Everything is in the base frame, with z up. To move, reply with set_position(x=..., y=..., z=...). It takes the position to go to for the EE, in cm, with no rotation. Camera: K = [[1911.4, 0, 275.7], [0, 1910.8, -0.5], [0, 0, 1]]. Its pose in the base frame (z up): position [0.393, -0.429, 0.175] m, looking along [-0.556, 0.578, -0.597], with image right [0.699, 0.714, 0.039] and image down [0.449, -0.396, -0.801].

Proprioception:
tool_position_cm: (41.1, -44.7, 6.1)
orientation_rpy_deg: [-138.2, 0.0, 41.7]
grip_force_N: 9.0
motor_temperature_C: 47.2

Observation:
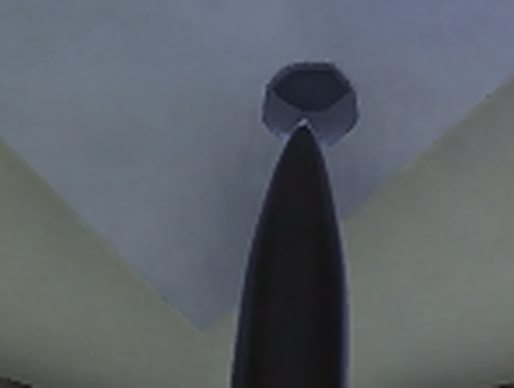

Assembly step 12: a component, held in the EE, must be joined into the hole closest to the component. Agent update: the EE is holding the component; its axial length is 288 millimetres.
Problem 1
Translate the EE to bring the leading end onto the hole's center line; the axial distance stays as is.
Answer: set_position(x=41.1, y=-44.7, z=6.1)
